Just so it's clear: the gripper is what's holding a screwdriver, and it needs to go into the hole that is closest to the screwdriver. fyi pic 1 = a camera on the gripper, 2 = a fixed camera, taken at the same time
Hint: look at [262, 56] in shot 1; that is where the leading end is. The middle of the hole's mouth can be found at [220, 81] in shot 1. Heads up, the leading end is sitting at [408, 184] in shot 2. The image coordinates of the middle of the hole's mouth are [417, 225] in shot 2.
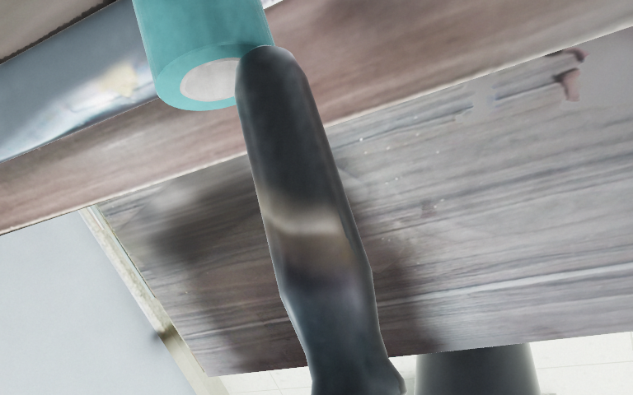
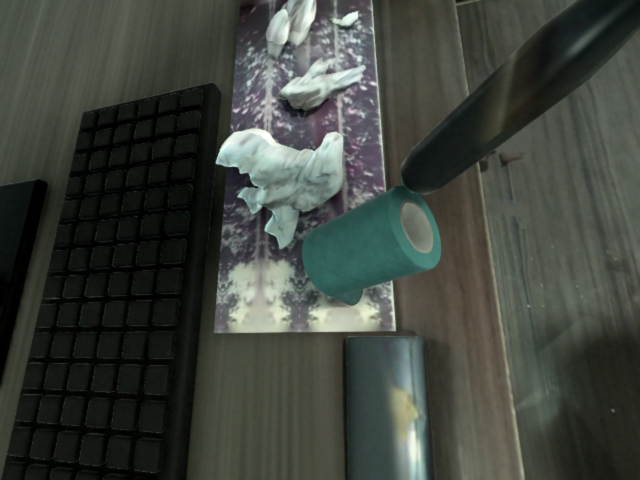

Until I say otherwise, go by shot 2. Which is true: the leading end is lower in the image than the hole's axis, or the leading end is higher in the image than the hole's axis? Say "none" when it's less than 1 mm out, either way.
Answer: higher
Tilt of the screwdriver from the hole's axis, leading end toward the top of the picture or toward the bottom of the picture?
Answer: down
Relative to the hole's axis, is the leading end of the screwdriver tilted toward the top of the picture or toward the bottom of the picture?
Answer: down
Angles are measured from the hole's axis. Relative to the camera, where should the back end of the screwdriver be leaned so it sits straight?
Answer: Away from the camera
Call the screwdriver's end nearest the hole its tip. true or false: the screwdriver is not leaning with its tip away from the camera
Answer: false
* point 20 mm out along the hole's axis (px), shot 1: [239, 143]
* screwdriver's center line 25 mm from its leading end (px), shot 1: [283, 131]
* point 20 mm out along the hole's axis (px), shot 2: [463, 207]
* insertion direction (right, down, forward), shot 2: [-0.67, 0.32, 0.67]
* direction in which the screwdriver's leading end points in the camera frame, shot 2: [-0.46, 0.43, 0.78]
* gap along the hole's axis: 2.6 mm
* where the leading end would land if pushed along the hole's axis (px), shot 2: [403, 186]
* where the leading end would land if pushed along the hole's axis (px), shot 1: [259, 48]
